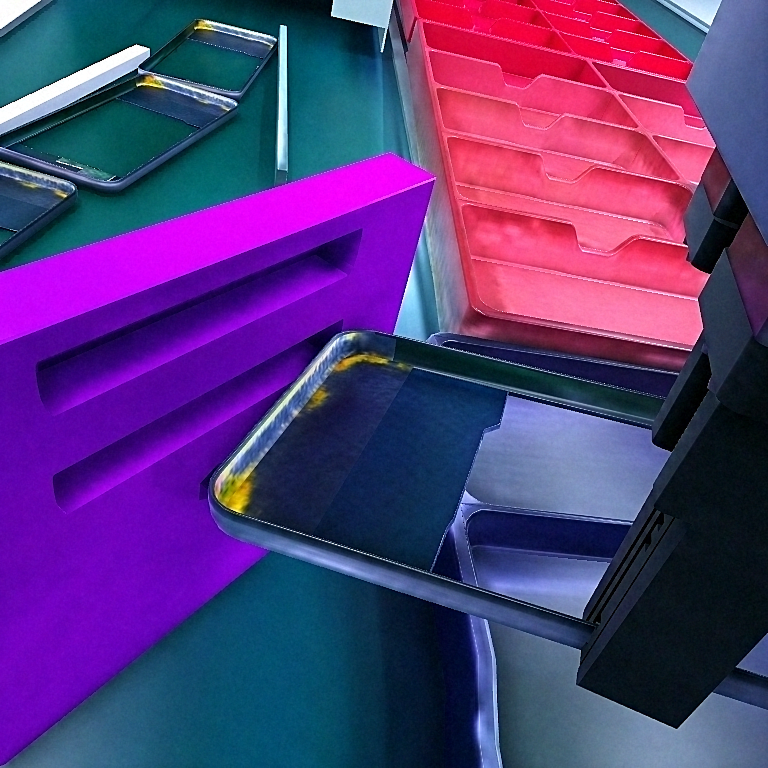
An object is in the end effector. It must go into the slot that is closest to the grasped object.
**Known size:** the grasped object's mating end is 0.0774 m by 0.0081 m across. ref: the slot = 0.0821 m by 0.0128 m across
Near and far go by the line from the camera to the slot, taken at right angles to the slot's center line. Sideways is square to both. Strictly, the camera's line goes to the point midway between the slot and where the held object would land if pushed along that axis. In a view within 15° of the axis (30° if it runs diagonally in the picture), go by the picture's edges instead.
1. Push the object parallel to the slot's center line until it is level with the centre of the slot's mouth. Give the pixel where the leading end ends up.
(250, 384)

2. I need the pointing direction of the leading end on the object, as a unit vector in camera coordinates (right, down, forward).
[-0.95, -0.23, 0.22]

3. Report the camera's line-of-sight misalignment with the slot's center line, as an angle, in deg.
59°

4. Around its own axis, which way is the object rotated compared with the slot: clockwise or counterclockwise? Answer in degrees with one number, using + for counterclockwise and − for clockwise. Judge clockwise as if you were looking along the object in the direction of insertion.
-4

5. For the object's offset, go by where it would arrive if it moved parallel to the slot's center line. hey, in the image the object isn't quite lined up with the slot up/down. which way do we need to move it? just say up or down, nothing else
down

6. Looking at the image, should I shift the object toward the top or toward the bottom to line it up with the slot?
Shift it toward the bottom of the image.

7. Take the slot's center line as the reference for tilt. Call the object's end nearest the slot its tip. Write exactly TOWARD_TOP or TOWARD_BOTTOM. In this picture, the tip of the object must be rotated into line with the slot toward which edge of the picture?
TOWARD_TOP

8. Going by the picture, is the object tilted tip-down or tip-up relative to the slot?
tip-down

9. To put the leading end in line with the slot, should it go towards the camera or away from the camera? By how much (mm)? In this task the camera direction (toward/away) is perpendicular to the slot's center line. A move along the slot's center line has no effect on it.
towards, 4 mm

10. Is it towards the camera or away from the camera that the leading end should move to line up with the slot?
towards

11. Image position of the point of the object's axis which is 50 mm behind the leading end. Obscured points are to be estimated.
(495, 464)

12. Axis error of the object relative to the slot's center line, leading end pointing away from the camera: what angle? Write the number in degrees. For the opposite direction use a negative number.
-4

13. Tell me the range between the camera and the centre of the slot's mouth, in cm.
16.1 cm

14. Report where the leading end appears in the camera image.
(280, 407)
